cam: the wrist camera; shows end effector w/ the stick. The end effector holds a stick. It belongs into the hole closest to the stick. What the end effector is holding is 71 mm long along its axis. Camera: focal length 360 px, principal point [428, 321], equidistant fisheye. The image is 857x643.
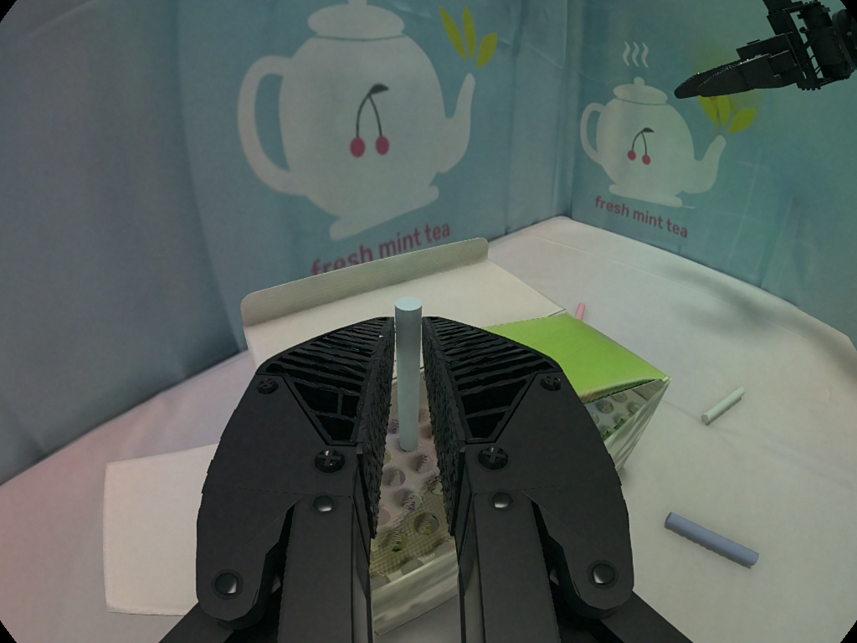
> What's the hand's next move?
It's lined up and straight, so slide it straight in.
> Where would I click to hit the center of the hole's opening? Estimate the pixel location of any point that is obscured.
[408, 444]
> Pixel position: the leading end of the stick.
[408, 444]
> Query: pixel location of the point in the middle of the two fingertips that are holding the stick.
[408, 329]
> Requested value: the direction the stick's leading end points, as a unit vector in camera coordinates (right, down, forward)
[-0.03, 0.84, 0.54]
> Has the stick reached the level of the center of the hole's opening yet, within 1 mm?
yes
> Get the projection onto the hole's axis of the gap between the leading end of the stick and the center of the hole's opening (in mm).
0.6
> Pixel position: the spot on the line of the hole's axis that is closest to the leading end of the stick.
[408, 443]
